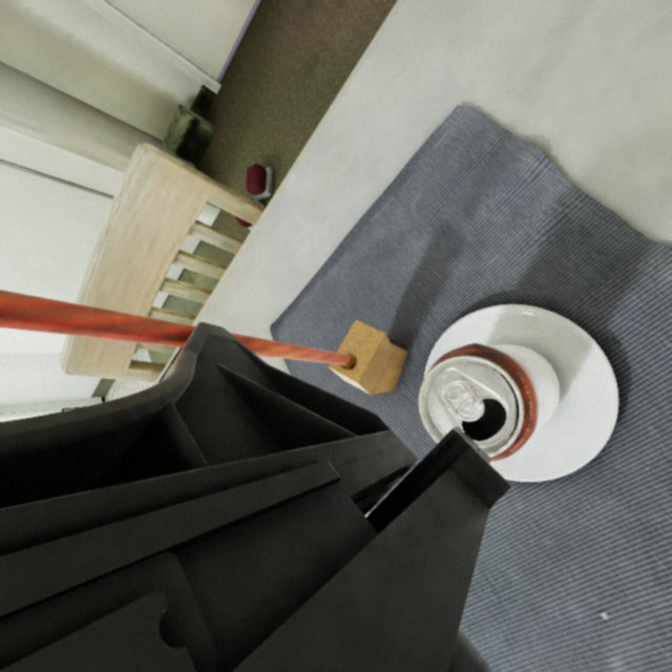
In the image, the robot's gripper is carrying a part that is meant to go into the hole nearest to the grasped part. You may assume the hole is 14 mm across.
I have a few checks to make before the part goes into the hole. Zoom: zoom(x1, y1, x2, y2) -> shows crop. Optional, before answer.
zoom(300, 300, 410, 410)
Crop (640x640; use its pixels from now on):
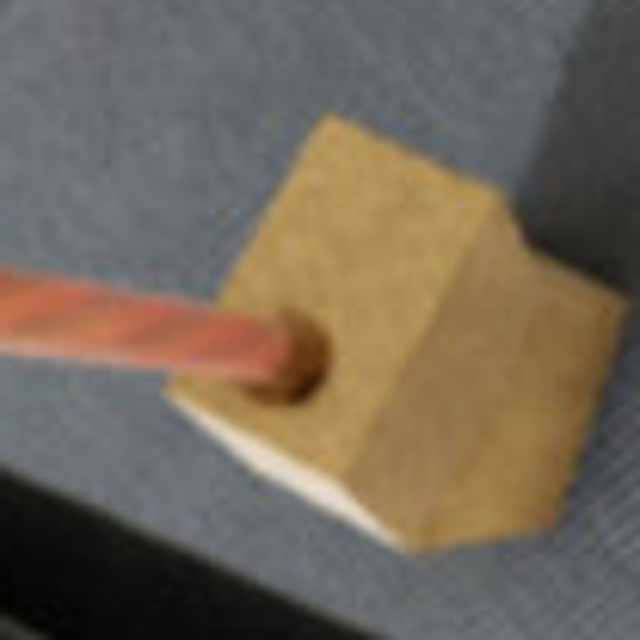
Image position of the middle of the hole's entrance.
[281, 357]
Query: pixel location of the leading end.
[259, 347]
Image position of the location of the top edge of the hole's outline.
[280, 307]
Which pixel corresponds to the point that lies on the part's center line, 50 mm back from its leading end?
[80, 320]
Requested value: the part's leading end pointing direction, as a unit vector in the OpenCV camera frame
[0.40, 0.12, 0.91]
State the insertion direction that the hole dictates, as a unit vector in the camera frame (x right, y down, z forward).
[0.27, 0.32, 0.91]
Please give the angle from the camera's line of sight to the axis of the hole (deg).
20.5 degrees
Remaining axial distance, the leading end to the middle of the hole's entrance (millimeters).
15.8 mm
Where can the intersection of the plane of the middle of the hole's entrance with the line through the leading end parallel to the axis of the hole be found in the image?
[288, 377]
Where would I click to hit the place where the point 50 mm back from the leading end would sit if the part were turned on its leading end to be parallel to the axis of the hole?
[141, 222]
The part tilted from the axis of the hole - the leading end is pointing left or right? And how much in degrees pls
right, 8.2 degrees
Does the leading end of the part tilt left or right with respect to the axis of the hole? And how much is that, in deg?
right, 8.2 degrees
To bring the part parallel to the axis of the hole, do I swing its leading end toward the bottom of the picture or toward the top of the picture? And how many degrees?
down, 11.3 degrees
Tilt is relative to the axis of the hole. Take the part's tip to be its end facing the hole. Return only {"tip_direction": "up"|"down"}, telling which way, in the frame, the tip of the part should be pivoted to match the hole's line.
{"tip_direction": "down"}
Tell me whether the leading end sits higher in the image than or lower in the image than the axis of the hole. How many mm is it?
lower, 2.9 mm
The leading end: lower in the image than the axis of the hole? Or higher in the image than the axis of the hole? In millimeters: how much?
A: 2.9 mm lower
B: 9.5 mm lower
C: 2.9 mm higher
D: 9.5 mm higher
A
